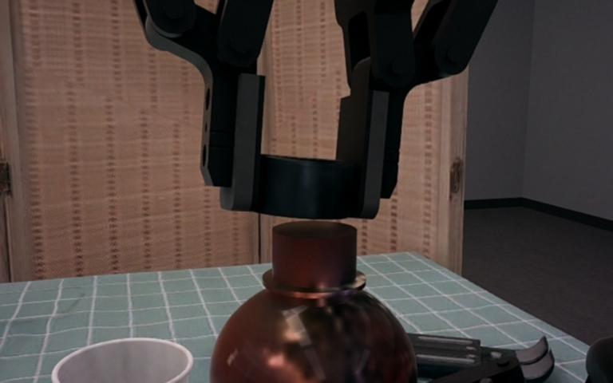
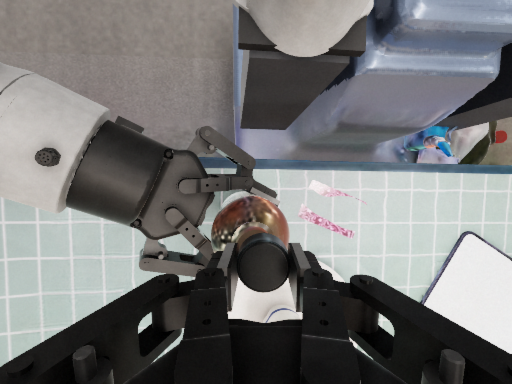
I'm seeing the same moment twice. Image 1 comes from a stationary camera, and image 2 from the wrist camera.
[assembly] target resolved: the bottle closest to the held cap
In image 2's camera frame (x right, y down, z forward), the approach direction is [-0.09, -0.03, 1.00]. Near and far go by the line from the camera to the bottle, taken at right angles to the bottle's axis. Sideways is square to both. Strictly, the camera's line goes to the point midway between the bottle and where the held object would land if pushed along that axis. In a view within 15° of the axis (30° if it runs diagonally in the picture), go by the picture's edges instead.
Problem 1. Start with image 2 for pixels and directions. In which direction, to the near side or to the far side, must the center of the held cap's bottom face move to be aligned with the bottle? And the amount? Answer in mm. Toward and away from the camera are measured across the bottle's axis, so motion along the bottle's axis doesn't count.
Near side, 5 mm
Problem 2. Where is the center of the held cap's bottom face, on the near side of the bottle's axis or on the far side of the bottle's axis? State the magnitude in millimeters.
Far side, 5 mm
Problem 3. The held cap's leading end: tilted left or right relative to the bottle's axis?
Right
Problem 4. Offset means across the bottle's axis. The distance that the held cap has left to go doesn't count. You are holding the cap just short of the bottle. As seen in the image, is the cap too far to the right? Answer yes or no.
Yes
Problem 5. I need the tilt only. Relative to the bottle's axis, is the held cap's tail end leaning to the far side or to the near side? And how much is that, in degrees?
Far side, 2°
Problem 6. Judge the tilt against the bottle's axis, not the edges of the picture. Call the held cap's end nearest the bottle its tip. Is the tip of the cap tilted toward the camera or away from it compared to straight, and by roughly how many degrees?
Toward the camera, 2°
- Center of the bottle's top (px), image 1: (314,229)
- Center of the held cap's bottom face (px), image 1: (297,212)
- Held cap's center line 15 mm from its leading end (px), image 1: (301,162)
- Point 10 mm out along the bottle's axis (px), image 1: (315,195)
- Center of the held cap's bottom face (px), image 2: (263,257)
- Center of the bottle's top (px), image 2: (255,249)
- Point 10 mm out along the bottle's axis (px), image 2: (256,254)
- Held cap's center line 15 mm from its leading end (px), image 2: (263,266)
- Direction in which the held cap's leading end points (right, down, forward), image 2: [0.01, -0.10, 1.00]
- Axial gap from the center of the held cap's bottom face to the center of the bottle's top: 4 mm
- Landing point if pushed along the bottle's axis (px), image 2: (262,255)
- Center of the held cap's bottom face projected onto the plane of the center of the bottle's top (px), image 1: (297,227)
